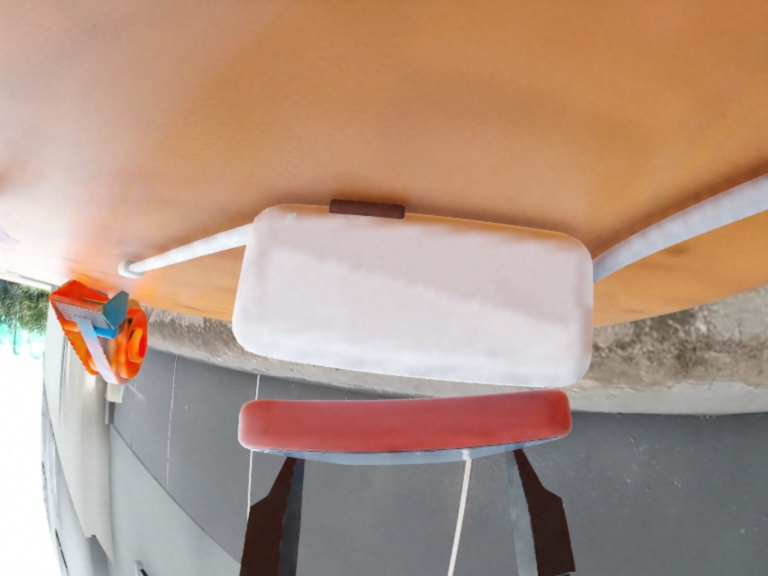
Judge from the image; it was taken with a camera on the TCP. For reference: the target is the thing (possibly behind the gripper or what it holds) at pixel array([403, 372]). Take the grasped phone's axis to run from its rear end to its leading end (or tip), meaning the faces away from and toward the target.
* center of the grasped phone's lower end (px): x=404, y=434
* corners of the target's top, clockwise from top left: x=230, y=351, x=587, y=389, x=460, y=377, x=343, y=364
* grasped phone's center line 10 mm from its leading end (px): x=404, y=458
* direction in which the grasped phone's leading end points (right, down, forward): [-0.02, -0.88, 0.47]
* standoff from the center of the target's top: 26.5 mm
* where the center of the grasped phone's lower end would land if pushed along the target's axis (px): x=411, y=373
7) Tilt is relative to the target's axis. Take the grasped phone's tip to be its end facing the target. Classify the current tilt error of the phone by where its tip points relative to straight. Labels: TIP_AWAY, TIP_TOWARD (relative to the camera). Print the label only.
TIP_AWAY
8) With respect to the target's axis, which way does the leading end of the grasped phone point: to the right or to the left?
left
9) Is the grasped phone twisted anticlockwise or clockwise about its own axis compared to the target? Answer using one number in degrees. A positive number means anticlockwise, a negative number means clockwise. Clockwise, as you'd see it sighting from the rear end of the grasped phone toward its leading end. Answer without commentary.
1.5
